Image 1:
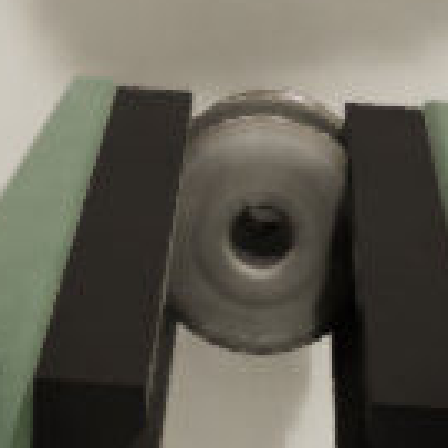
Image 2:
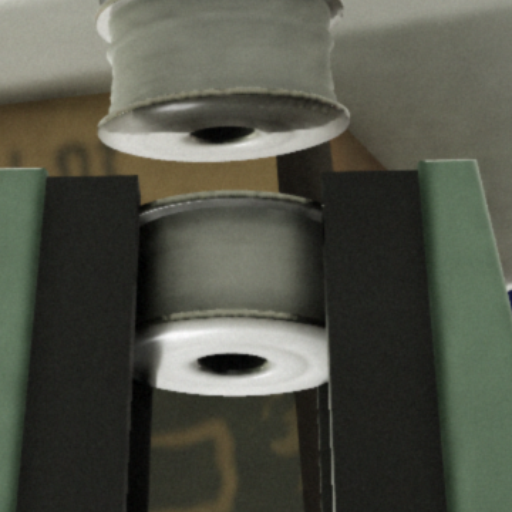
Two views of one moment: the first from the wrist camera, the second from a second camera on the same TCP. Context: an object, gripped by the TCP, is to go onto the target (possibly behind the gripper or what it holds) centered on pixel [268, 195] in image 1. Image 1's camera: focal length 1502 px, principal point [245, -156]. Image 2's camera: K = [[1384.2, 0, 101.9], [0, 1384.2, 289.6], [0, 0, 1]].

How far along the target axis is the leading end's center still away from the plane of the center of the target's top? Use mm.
8.7 mm

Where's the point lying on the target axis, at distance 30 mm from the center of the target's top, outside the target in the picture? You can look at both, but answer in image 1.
[261, 210]

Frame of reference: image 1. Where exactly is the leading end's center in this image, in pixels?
[261, 204]

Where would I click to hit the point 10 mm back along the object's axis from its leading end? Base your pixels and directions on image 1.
[261, 232]

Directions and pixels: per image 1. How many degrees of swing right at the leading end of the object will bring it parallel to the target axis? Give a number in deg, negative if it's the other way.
1

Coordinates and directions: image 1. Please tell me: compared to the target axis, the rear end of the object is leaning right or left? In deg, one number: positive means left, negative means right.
-1

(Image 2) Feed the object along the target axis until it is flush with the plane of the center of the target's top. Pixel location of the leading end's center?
[228, 136]

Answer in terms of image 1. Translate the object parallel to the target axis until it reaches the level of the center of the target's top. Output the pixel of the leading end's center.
[263, 200]

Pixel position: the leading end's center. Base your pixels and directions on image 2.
[232, 234]

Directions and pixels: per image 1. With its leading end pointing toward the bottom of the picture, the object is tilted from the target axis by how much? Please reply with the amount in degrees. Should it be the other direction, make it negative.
-12

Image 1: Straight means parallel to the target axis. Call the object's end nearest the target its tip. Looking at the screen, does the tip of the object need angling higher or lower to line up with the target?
Lower

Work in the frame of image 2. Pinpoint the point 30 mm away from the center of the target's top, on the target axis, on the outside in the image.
[237, 483]

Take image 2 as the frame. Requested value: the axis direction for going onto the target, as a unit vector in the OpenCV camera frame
[-0.03, -0.99, 0.15]

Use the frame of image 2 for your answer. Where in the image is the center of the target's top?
[223, 138]

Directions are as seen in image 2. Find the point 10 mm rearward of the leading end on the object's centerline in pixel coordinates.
[232, 345]
